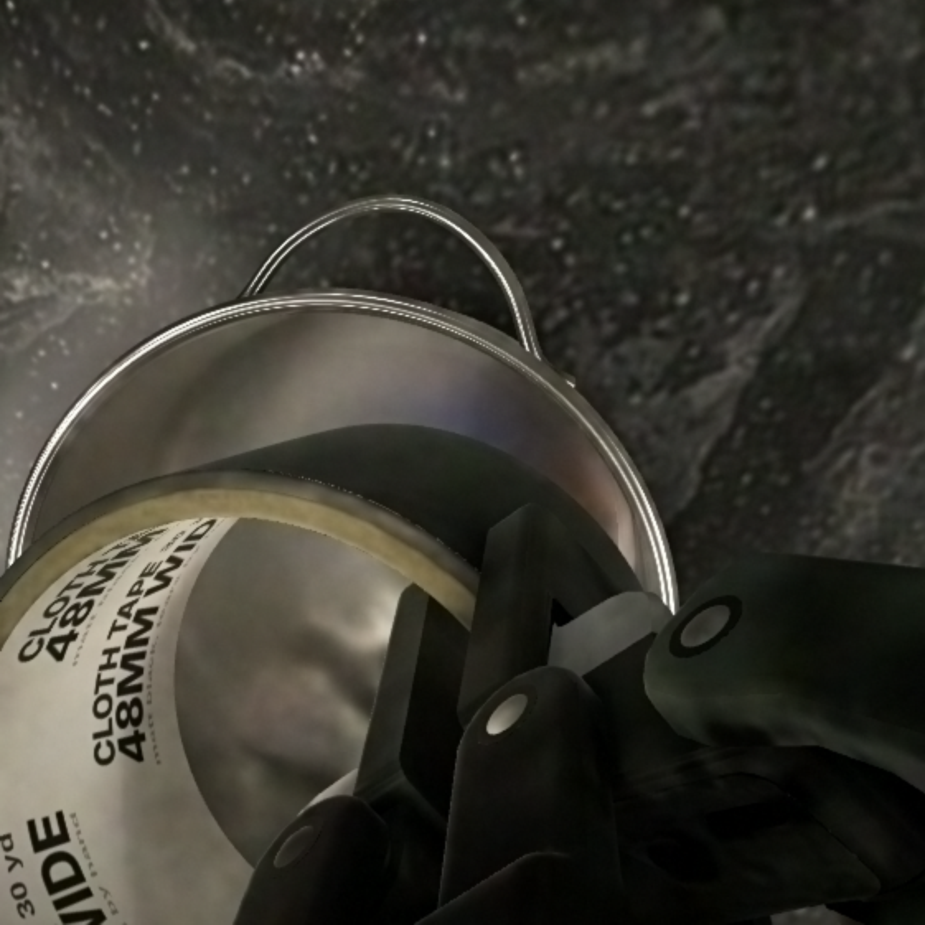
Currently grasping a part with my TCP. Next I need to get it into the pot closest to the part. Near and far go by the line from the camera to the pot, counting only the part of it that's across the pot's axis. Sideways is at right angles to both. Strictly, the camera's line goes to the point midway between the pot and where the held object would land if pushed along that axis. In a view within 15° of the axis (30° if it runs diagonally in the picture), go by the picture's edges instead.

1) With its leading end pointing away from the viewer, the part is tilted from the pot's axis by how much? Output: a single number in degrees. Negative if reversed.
1
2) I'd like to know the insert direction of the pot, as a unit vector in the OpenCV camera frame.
[0.06, -0.18, 0.98]
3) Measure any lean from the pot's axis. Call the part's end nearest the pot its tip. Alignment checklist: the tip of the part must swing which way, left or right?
left
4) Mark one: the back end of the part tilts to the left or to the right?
left
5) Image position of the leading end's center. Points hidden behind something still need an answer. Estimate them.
(395,702)
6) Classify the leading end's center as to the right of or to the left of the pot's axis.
Right
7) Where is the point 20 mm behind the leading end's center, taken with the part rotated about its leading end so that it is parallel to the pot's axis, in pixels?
(369,767)
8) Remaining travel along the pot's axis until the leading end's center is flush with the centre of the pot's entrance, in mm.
26.0 mm
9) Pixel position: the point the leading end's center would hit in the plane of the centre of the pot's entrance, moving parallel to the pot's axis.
(420,637)
